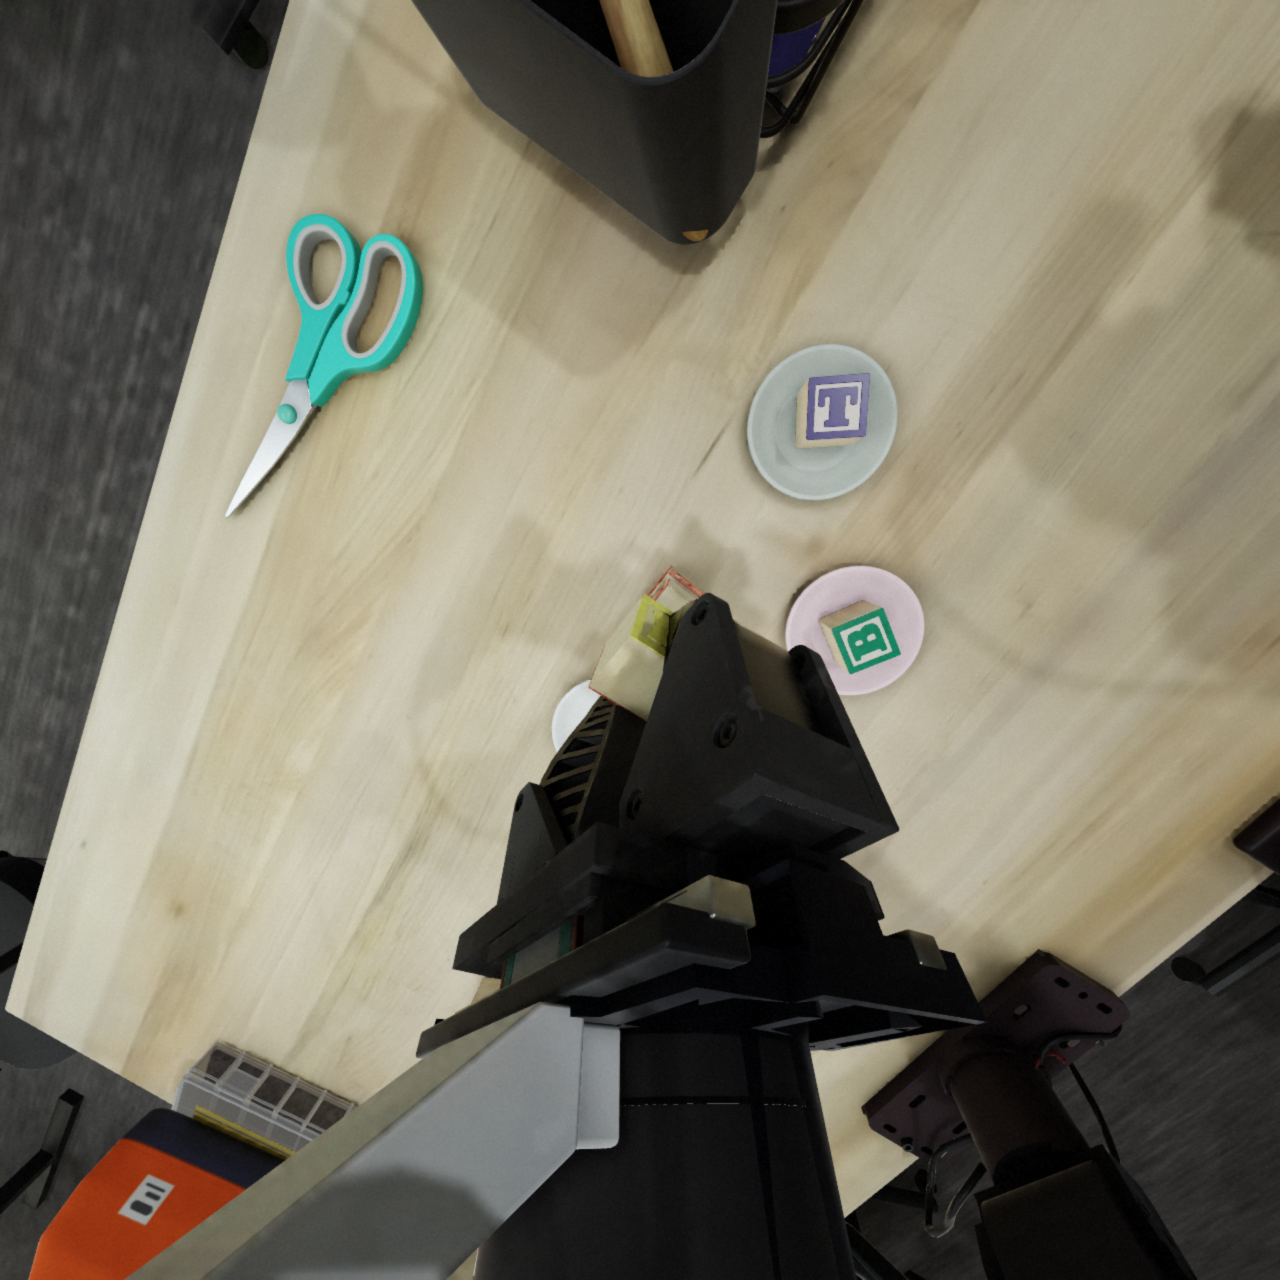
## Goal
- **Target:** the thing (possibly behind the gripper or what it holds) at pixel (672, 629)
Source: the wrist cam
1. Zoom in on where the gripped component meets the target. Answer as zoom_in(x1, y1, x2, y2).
zoom_in(560, 530, 780, 750)
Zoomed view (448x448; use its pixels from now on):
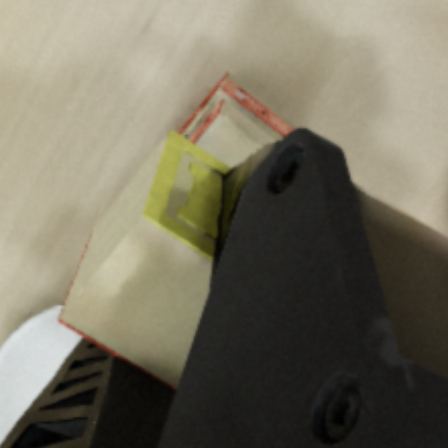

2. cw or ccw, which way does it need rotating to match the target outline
cw

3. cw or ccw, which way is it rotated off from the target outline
ccw

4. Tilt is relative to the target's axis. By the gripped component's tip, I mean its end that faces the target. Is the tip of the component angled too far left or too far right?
Too far right

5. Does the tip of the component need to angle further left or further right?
Further left

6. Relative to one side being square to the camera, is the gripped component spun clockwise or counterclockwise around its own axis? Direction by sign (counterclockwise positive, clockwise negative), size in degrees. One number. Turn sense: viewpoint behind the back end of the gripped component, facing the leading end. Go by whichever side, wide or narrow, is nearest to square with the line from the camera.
-22

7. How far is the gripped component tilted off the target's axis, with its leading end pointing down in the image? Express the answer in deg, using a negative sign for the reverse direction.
-21

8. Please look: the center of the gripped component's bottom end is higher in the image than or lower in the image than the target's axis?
Higher
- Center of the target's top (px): (228, 203)
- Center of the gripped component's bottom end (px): (190, 220)
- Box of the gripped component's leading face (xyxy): [92, 128, 294, 301]
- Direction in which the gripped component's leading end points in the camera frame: [0.16, -0.56, 0.81]

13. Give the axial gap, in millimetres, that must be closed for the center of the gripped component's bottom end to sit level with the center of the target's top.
Can't tell exactly from nearly end-on: probably 15 to 37 mm. A side view would help.
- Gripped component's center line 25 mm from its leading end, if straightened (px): (179, 252)
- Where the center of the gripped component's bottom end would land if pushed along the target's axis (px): (199, 194)
